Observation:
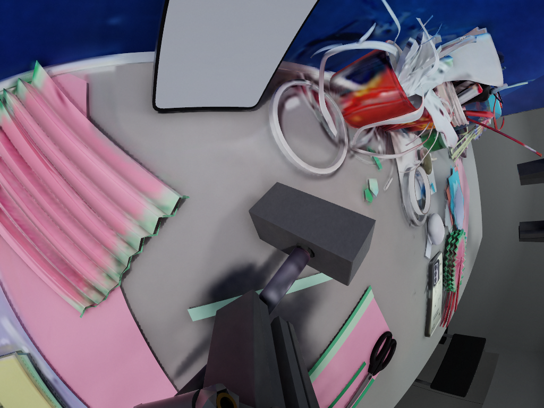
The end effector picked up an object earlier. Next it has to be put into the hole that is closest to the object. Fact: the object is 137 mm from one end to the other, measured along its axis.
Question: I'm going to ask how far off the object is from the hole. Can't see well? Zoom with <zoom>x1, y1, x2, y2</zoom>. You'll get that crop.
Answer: <zoom>230, 210, 330, 310</zoom>
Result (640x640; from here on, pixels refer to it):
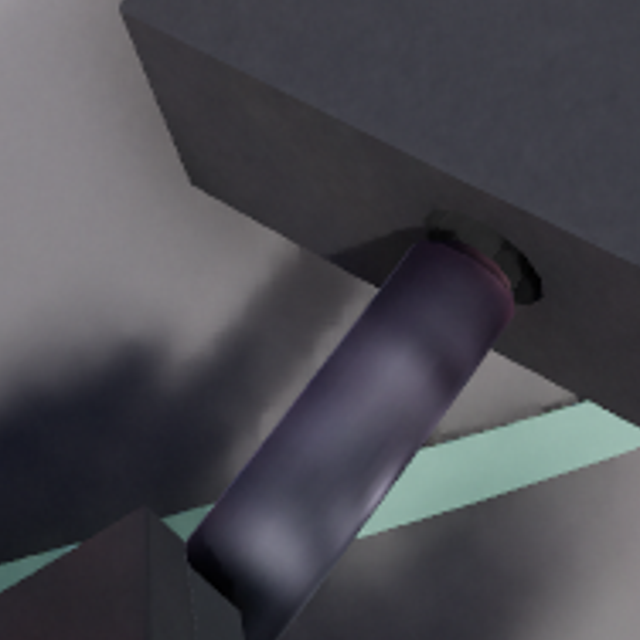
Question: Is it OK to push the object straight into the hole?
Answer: Yes. It's lined up and straight, so push it straight in.
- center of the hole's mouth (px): (482, 257)
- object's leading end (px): (474, 267)
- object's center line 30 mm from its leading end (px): (273, 532)
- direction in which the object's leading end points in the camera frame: [0.60, -0.65, 0.47]
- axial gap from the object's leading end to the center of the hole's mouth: 1.2 mm
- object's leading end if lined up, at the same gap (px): (475, 267)
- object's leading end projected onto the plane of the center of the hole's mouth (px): (481, 257)
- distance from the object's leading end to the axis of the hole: 0.2 mm
